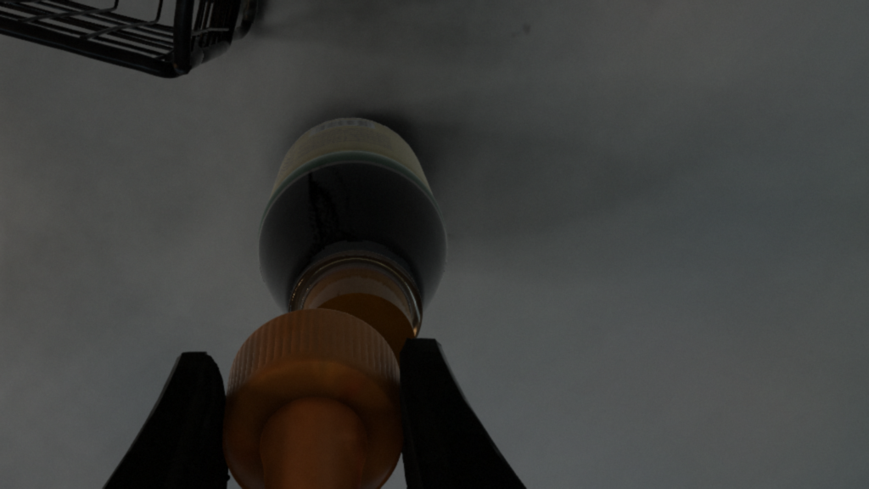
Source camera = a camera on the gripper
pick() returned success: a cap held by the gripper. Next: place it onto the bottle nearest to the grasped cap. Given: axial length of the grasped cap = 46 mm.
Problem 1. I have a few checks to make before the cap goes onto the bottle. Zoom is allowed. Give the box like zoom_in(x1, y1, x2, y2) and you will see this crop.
zoom_in(130, 139, 480, 489)
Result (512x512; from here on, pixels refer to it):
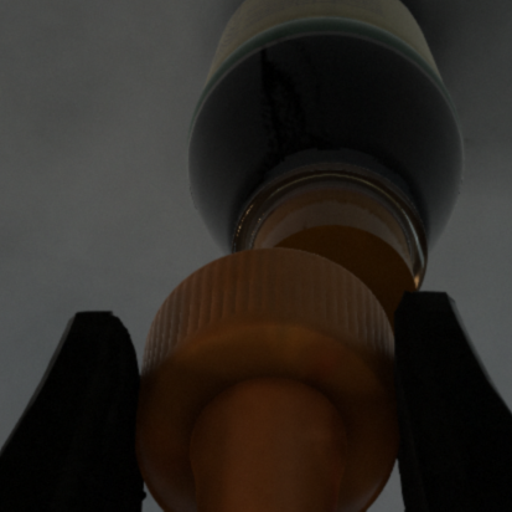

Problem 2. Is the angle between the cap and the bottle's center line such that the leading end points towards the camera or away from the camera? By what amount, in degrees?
0°

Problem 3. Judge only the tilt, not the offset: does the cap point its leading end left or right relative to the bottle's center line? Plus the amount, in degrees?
Left, 1°

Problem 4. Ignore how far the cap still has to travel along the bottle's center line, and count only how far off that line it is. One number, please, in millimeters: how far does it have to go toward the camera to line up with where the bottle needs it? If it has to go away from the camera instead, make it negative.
-3.1 mm

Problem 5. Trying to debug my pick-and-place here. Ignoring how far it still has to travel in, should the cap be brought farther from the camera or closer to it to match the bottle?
Farther

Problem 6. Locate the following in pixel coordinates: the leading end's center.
[271, 360]

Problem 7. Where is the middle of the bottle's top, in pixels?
[332, 305]

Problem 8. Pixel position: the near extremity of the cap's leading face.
[272, 244]

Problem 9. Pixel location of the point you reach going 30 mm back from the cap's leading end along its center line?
[267, 496]

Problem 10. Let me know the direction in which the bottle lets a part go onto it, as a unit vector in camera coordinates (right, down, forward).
[-0.11, -0.30, 0.95]

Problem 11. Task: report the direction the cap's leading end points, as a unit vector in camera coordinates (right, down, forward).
[-0.12, -0.30, 0.95]

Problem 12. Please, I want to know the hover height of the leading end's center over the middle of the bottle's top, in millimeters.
23.6 mm

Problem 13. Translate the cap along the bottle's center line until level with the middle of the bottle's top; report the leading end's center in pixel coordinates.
[276, 285]

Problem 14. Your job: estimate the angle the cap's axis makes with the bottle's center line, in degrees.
1°
